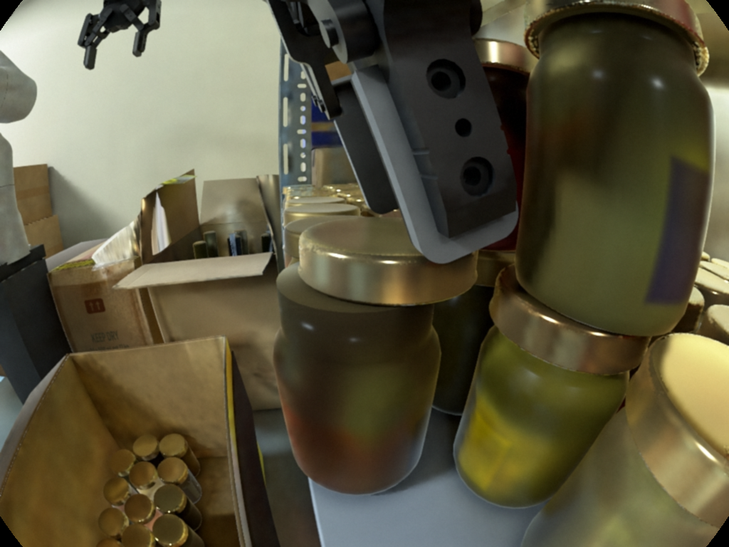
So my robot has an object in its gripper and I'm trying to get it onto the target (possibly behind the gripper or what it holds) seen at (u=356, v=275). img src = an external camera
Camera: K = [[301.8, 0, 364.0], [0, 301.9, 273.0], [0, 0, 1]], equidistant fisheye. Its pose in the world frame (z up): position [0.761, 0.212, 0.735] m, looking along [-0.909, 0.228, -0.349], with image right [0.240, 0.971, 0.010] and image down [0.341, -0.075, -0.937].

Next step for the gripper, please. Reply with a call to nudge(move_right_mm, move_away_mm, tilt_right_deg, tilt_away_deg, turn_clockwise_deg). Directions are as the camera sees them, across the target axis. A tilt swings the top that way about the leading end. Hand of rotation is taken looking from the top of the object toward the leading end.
nudge(-8.7, -5.9, 0, 0, 0)

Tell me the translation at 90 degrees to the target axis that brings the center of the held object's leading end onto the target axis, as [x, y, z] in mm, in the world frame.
[3.3, -10.0, 0.0]

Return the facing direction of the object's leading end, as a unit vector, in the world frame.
[0.00, 0.00, -1.00]

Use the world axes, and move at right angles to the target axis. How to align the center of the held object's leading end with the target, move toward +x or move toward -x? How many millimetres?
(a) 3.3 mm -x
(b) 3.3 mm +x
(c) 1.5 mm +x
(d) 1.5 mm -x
b

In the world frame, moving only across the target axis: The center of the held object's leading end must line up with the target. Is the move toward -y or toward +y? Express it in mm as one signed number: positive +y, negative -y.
-10.0

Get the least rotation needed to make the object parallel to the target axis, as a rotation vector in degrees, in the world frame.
[0, 0, 0]
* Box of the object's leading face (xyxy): [298, 244, 476, 306]
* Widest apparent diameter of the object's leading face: 179 px
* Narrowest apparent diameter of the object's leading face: 62 px
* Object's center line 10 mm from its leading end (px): [389, 233]
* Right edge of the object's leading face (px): [473, 268]
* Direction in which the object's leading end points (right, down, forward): [-0.01, 0.94, 0.35]
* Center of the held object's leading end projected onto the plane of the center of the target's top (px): [387, 268]
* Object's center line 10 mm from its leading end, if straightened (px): [389, 233]
